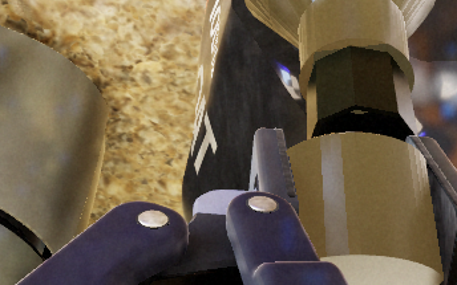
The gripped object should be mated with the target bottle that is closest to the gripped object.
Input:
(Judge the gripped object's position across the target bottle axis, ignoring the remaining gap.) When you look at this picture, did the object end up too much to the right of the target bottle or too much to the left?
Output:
left
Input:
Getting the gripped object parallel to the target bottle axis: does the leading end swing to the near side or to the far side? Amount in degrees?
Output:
14° to the far side
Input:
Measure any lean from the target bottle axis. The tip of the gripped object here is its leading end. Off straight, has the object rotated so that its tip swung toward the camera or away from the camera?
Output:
Toward the camera
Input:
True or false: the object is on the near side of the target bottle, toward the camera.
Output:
True
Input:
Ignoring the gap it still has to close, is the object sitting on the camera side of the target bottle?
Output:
Yes
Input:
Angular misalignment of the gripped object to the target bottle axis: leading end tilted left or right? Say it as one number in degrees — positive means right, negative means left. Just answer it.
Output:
0
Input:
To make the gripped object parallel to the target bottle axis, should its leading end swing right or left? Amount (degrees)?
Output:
0°
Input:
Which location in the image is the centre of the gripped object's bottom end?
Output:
(349, 167)
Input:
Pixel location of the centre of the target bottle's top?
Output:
(362, 144)
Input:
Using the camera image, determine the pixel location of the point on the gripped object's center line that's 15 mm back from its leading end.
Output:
(354, 233)
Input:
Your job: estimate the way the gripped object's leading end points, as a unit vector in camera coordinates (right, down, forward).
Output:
[0.08, -0.78, 0.63]
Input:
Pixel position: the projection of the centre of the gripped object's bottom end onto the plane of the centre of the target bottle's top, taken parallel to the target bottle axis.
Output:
(345, 116)
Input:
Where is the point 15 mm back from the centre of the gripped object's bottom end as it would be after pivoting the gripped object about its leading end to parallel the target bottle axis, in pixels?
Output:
(353, 224)
